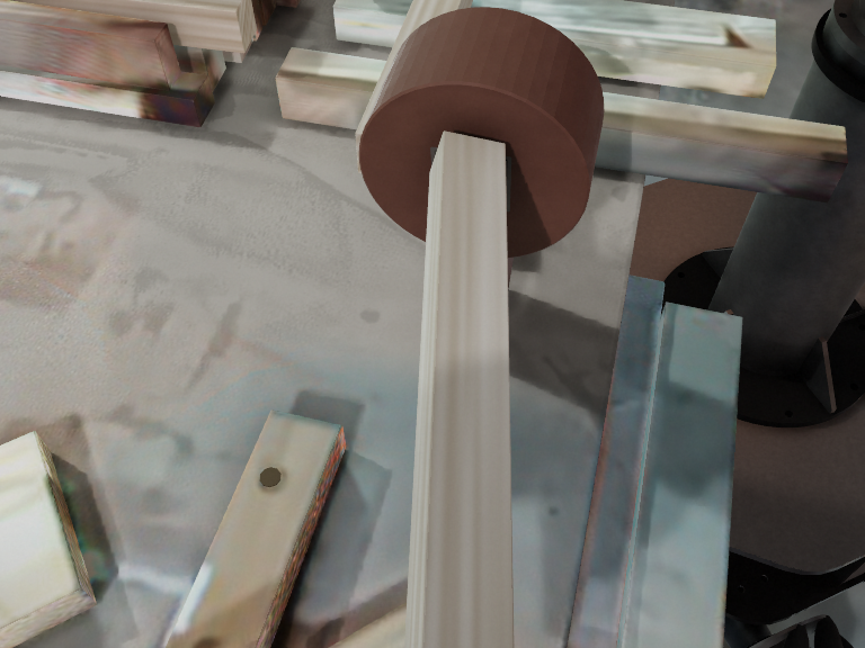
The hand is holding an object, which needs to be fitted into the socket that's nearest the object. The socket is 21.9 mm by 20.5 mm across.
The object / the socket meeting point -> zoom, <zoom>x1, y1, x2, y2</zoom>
<zoom>250, 0, 640, 390</zoom>
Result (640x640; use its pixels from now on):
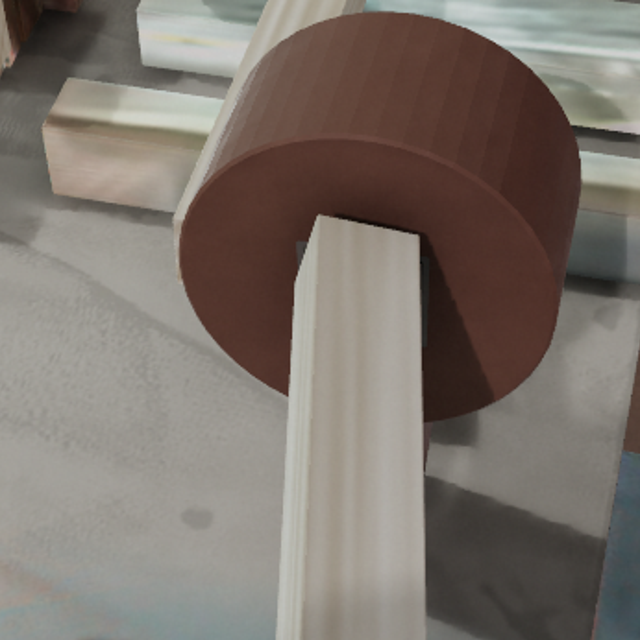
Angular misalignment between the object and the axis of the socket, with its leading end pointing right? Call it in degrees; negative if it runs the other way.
-12
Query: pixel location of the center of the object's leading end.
(356, 258)
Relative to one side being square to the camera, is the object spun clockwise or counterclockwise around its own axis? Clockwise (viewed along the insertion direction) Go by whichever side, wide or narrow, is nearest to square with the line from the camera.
Clockwise
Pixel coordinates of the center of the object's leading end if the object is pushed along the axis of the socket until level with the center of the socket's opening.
(363, 234)
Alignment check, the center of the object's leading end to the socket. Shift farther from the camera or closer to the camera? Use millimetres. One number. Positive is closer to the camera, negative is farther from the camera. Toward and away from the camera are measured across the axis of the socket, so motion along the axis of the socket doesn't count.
-14.5
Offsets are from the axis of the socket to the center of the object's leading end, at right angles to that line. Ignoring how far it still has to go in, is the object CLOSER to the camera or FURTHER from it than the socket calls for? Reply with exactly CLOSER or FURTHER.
CLOSER
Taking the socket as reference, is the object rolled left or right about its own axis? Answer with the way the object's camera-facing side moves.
Right
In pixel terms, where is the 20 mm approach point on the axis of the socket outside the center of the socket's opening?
(339, 373)
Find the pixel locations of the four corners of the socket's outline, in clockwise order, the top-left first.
(302, 246), (422, 261), (420, 342), (307, 327)
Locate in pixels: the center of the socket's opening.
(363, 295)
